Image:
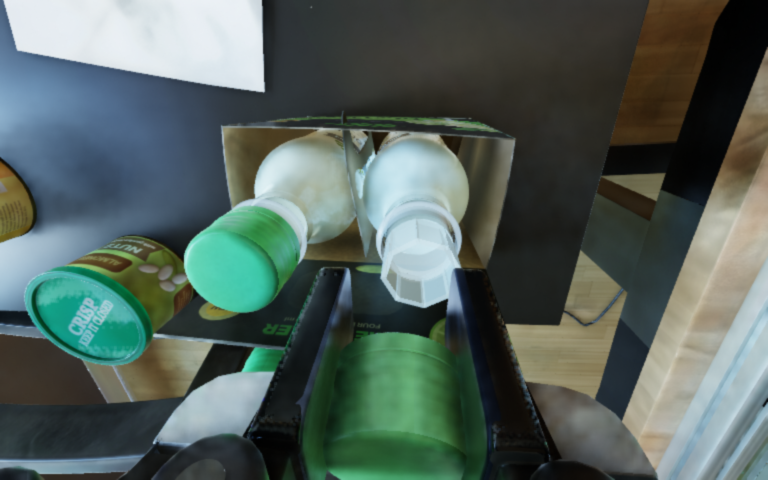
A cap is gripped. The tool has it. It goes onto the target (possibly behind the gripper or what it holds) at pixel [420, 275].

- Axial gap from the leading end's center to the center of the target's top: 22 mm
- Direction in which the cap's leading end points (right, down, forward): [0.07, -0.59, 0.81]
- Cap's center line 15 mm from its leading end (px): (394, 453)
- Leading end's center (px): (397, 371)
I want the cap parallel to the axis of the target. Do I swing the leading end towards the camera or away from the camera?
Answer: Away
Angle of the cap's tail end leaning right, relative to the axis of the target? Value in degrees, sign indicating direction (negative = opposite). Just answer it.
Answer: -1
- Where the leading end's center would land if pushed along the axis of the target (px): (399, 306)
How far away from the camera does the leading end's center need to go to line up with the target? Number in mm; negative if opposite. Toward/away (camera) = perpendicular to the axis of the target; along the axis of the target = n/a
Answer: -10
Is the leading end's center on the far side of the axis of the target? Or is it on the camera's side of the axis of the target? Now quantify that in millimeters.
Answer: Far side, 10 mm
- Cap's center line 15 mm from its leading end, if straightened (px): (395, 444)
